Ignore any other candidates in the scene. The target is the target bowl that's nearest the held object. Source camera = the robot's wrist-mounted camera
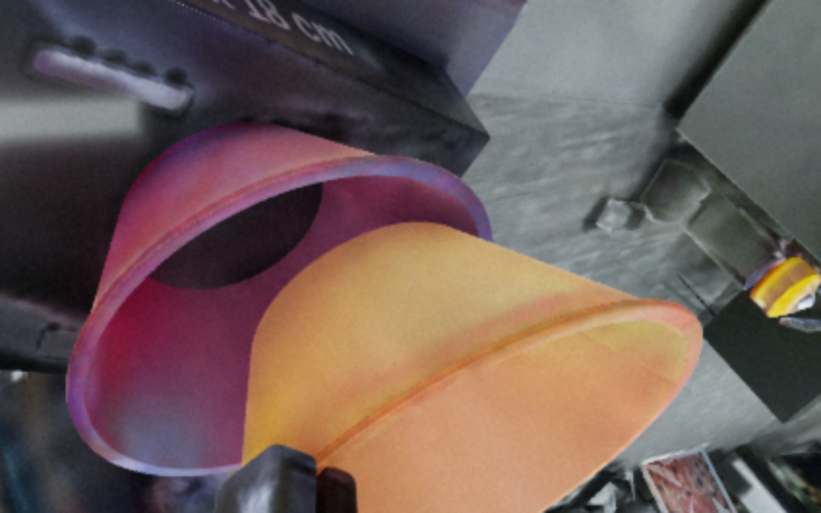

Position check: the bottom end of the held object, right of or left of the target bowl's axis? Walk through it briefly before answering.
Leading end at (360, 308), target bowl at (296, 344)
Gap along the axis ≈ 1.1 mm
Pushed straight in, it lands at (358, 305)
Its miss has a component of 73.9 px right
Scale that way ≈ 3.76 px/mm
Offset = 73.9 / 3.76 = 19.7 mm
So: right

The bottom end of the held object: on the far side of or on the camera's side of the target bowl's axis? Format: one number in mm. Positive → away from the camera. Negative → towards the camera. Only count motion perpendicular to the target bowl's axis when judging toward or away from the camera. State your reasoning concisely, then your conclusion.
Leading end at (360, 308), target bowl at (296, 344)
Gap along the axis ≈ 1.1 mm
Pushed straight in, it lands at (358, 305)
Its miss has a component of 2.3 px towards the camera
Scale that way ≈ 2.03 px/mm
Offset = 2.3 / 2.03 = 1.1 mm
So: -1.1

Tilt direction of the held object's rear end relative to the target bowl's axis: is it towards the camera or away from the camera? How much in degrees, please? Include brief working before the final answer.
Leading end at (360, 308)
50 mm back along its center line: (458, 464)
If it were straight, that would be at (457, 462)
The difference has a component of 1.8 px away from the camera
At about 1.49 px/mm, that's 1.8 / 1.49 = 1.2 mm
Its rear end leans asin(1.2 / 50) = 1° that way, so its leading end points towards the camera
So: 1° away
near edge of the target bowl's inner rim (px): (212, 224)
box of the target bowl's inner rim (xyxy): [86, 175, 477, 467]
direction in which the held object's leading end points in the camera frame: [-0.42, -0.75, 0.51]
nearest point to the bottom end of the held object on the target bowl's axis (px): (297, 348)
